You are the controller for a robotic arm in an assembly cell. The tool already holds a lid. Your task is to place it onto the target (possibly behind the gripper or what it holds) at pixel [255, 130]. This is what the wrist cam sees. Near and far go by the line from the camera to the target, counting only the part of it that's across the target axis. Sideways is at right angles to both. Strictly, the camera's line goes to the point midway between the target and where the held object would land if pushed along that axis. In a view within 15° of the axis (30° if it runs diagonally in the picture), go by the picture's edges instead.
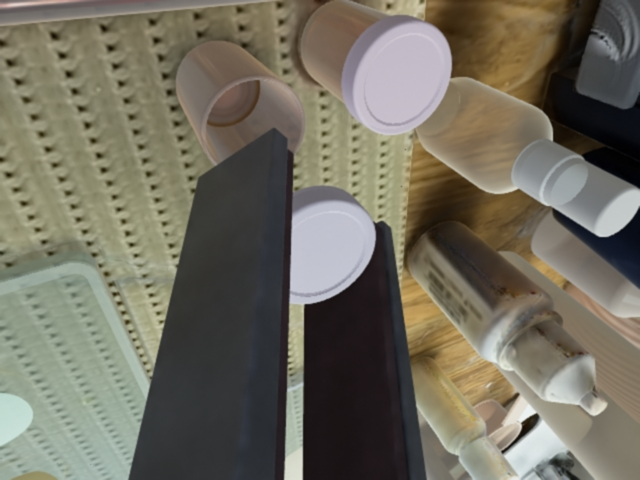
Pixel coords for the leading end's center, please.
[309, 239]

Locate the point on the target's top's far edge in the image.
[283, 168]

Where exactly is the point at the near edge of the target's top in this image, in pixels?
[223, 86]

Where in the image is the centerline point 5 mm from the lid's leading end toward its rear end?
[320, 254]

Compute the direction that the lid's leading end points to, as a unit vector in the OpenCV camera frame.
[-0.41, -0.54, 0.74]

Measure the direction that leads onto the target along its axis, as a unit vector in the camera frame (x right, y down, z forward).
[-0.40, -0.54, 0.74]

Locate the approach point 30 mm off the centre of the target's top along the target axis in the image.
[316, 205]

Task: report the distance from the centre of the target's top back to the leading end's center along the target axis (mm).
16.9 mm

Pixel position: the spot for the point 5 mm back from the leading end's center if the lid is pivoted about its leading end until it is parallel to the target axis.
[319, 254]

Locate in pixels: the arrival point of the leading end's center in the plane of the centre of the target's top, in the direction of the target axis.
[280, 198]

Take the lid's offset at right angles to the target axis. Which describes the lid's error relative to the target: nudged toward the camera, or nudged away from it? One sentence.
It's nudged away from the camera.

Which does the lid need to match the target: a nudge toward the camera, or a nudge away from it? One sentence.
It needs a nudge toward the camera.

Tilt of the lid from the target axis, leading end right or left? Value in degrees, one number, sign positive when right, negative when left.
-1
